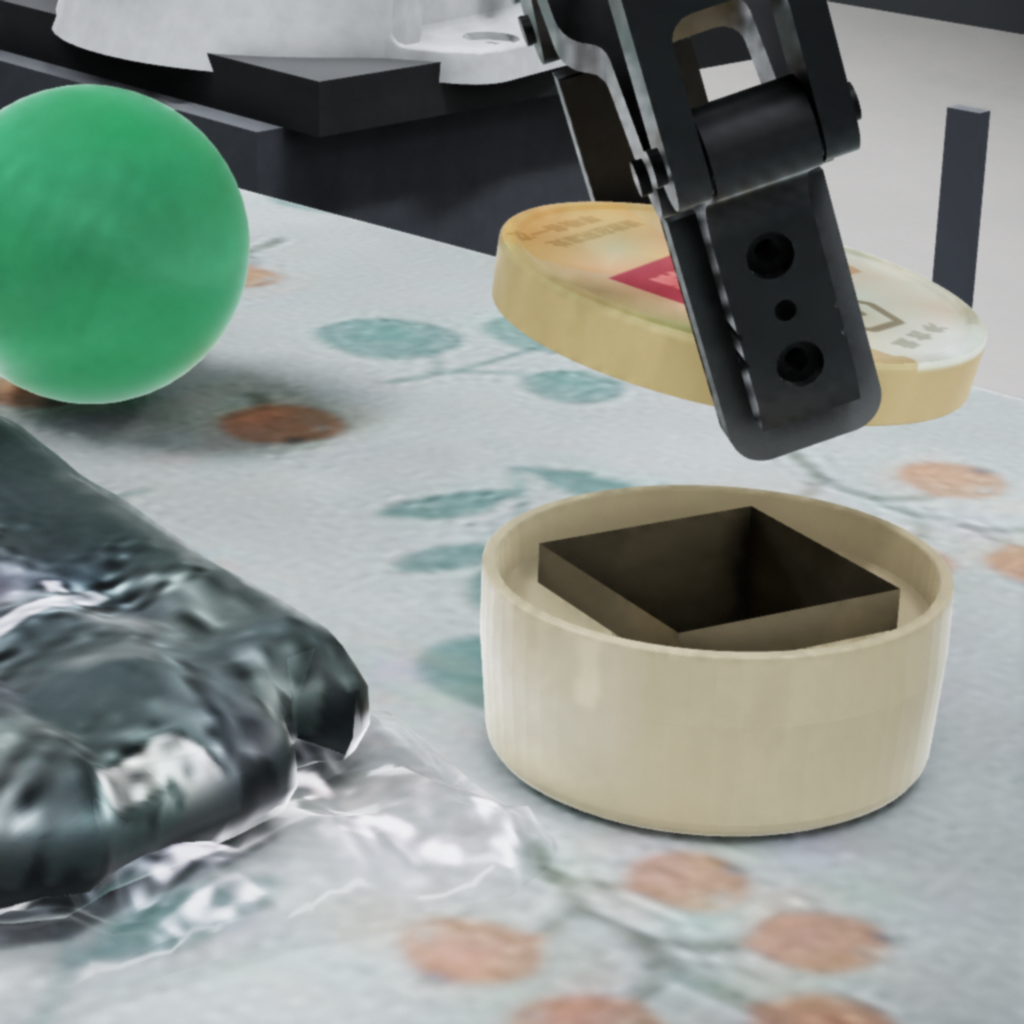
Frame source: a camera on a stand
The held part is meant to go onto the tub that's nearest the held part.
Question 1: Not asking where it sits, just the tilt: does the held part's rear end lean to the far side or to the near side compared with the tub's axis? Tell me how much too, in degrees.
far side, 0.9°

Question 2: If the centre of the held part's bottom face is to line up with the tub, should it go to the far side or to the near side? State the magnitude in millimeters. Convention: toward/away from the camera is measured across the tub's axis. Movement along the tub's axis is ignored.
near side, 31.6 mm

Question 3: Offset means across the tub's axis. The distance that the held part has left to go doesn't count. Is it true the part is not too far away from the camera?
No

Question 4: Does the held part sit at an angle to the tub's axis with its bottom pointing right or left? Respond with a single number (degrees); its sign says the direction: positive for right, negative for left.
-9.0

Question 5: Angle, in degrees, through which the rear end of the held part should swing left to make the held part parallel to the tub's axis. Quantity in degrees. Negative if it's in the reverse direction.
9.0
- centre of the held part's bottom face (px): [730, 338]
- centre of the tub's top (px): [717, 563]
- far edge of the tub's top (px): [721, 484]
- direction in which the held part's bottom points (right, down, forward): [-0.19, 0.92, 0.34]
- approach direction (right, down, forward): [-0.03, 0.94, 0.35]
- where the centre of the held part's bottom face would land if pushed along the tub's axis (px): [720, 490]
